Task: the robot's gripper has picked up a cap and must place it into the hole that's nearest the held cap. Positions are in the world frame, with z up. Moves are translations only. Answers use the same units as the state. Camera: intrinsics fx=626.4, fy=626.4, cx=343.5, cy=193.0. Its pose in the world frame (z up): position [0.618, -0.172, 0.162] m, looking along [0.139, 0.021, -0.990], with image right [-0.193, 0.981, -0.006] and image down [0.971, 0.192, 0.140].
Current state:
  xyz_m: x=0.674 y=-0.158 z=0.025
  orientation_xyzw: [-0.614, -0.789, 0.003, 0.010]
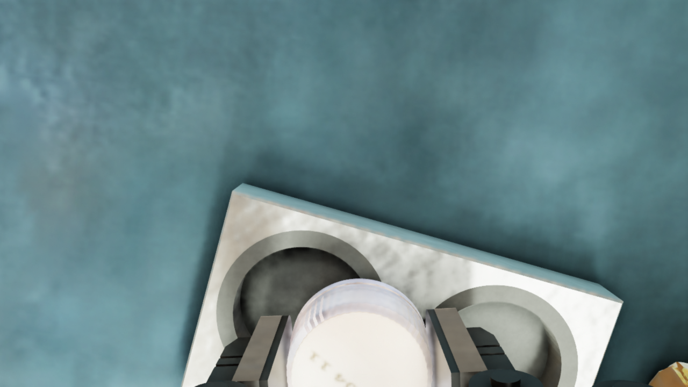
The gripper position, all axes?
x=0.674 y=-0.158 z=0.025
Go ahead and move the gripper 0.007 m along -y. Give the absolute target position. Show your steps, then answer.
Now at x=0.674 y=-0.158 z=0.025
Move by x=0.000 y=-0.007 z=0.000
x: 0.674 + 0.000 = 0.674
y: -0.158 - 0.007 = -0.165
z: 0.025 + 0.000 = 0.025
Final answer: x=0.674 y=-0.165 z=0.025
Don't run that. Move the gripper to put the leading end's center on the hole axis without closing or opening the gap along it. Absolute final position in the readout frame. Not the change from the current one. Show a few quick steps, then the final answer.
Now at x=0.674 y=-0.158 z=0.025
Move by x=-0.004 y=-0.015 z=0.000
x: 0.674 - 0.004 = 0.670
y: -0.158 - 0.015 = -0.173
z: 0.025 + 0.000 = 0.025
Final answer: x=0.670 y=-0.173 z=0.025
